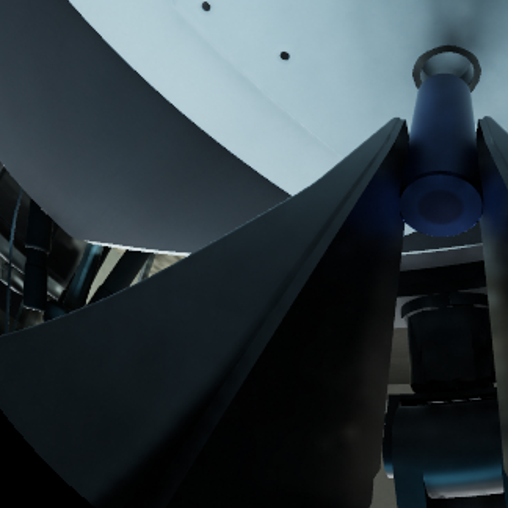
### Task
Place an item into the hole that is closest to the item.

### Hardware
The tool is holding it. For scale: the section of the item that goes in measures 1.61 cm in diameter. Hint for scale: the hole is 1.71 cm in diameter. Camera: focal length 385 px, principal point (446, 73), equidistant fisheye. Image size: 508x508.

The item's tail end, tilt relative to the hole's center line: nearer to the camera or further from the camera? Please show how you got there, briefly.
If it were straight, the item would be seen about 40° from end-on
It's seen about 24° from end-on
Its tail end leans 40 - 24 = 16° nearer to the camera, so its leading end points further from the camera
Final answer: Nearer
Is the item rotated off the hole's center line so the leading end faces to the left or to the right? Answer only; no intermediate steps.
Right
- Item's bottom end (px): (444, 98)
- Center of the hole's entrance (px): (447, 74)
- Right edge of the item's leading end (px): (471, 95)
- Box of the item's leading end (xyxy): [417, 72, 471, 122]
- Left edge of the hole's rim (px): (420, 78)
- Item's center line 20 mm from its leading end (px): (443, 130)
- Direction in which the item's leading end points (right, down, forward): [0.00, -0.34, 0.94]
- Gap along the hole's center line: 11.9 mm
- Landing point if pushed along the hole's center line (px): (441, 74)
